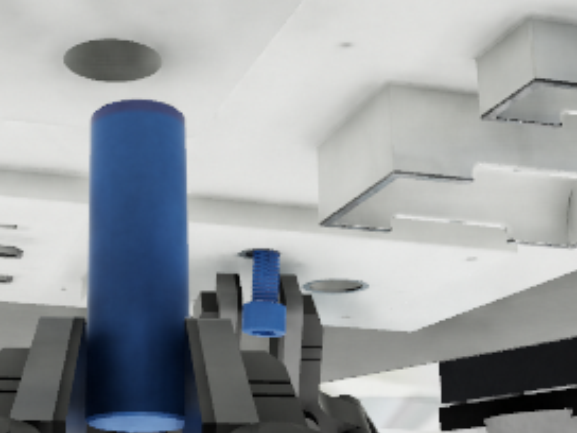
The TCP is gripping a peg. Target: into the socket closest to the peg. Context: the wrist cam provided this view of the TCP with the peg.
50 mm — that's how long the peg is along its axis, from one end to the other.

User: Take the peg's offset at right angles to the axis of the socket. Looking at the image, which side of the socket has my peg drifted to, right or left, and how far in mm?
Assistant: Right, 4 mm
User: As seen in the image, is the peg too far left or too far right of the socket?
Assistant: Too far right
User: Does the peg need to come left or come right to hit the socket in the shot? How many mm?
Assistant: Left, 4 mm
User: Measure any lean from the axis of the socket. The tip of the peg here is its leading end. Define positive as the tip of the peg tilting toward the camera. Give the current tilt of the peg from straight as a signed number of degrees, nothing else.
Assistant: -2.8
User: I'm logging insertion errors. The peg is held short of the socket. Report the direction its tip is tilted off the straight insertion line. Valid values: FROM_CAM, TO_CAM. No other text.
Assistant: FROM_CAM
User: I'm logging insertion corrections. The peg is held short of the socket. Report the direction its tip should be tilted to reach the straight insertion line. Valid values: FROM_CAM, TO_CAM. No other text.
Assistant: TO_CAM
